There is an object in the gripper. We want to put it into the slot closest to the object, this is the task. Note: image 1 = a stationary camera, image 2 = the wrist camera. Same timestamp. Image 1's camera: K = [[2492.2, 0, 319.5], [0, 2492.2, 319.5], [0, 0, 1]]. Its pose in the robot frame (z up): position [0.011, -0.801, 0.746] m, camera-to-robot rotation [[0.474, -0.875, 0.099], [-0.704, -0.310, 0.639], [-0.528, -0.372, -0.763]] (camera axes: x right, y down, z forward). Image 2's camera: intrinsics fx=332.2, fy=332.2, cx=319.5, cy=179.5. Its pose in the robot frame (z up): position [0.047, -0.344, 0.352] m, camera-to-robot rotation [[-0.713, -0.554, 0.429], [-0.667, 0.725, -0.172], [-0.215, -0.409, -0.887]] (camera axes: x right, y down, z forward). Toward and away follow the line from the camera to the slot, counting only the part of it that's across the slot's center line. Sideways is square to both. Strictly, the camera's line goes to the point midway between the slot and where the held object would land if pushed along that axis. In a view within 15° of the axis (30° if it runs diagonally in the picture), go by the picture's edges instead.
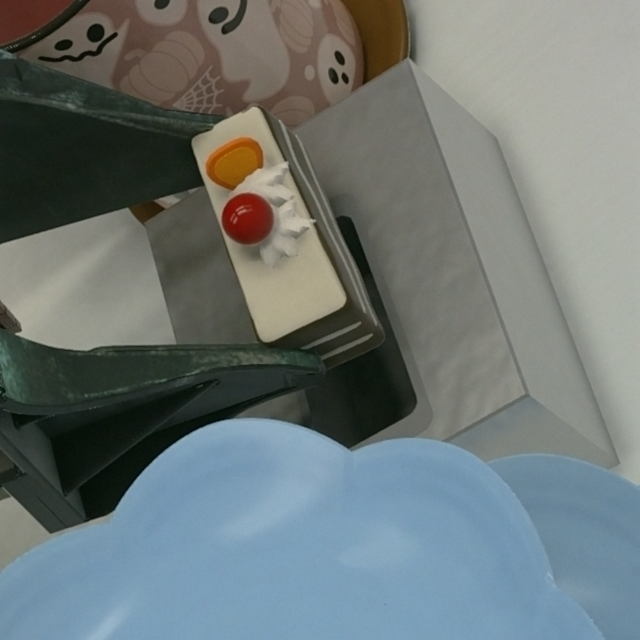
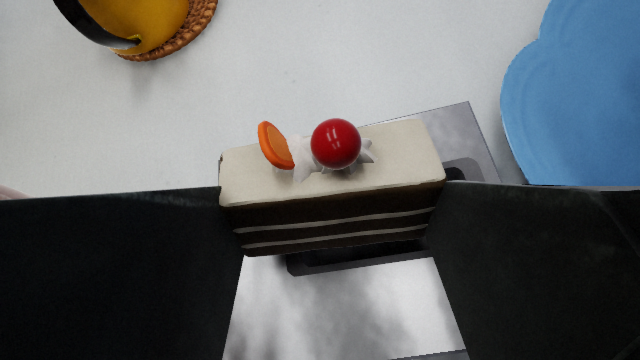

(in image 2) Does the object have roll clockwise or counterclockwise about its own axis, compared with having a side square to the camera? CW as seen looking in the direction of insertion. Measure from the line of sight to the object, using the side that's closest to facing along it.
Counterclockwise

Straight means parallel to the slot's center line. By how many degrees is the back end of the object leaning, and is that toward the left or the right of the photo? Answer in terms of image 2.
12°, toward the right.

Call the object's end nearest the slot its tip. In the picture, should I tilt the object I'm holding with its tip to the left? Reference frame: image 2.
No

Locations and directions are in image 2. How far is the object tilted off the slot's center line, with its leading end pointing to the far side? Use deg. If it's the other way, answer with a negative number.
-9

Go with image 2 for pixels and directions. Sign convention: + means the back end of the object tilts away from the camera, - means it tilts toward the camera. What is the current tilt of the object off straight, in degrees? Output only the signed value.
+9
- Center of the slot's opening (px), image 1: (339, 333)
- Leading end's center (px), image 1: (306, 262)
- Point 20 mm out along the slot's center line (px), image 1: (299, 305)
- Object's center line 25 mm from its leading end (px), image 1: (275, 232)
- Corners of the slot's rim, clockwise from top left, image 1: (264, 261), (353, 207), (420, 408), (324, 463)
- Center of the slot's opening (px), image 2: (383, 218)
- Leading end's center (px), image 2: (330, 219)
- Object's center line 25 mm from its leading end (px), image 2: (328, 180)
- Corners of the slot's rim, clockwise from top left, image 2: (295, 200), (460, 165), (487, 239), (303, 272)
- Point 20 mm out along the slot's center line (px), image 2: (380, 200)
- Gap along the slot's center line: 0.92 cm
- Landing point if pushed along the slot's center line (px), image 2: (334, 226)
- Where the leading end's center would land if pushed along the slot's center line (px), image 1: (323, 275)

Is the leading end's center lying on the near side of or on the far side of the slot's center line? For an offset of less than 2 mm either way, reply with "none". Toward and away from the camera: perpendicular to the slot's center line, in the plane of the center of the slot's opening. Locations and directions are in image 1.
Far side

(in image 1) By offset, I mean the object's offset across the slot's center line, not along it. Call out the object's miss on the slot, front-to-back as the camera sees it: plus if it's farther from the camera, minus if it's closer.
+16.6 mm
